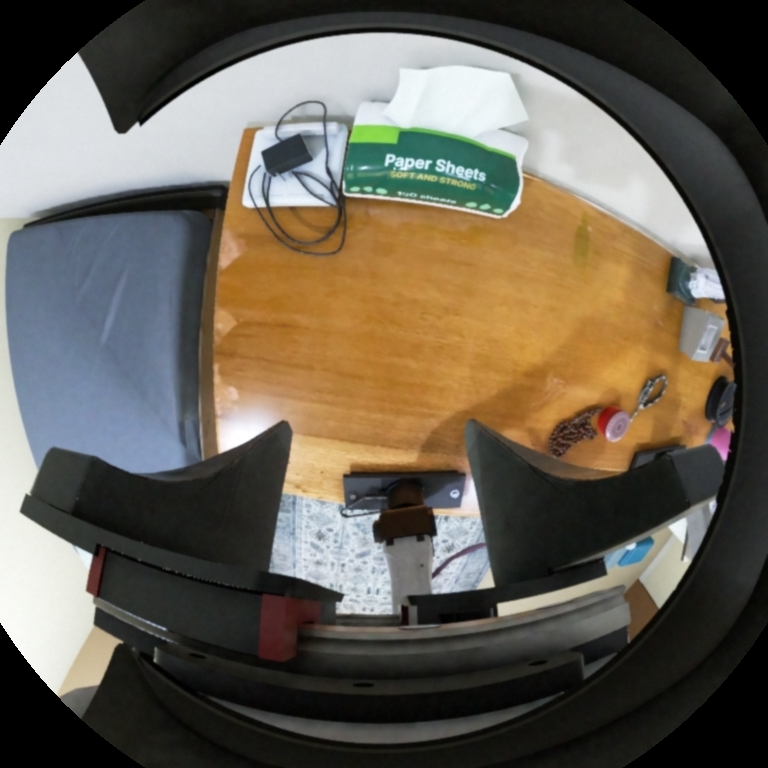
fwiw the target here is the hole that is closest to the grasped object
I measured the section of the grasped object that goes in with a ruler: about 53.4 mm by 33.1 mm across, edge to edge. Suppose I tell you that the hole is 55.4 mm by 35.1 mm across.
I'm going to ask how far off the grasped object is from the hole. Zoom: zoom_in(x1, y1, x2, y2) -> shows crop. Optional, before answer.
zoom_in(668, 290, 768, 390)
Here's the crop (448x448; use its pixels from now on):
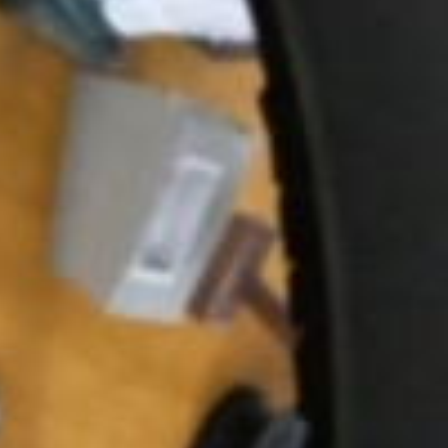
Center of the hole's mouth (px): [178, 221]
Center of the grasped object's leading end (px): [222, 261]
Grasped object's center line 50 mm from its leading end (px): [290, 331]
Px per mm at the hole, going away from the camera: 1.0
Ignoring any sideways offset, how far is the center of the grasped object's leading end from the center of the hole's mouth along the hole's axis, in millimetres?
Can't tell exactly from this far: roughly 0 to 75 mm. A closer look would settle it.
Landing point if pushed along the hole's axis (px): [188, 230]
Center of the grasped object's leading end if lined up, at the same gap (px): [212, 253]
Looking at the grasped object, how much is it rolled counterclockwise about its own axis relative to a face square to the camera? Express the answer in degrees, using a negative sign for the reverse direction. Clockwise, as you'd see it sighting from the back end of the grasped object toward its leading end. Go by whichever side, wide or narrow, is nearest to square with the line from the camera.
+16
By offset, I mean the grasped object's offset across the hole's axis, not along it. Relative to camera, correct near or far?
Near
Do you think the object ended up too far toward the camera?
No
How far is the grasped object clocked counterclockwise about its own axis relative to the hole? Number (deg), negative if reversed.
+1
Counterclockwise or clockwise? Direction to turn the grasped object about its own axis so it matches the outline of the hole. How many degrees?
Clockwise, 1°
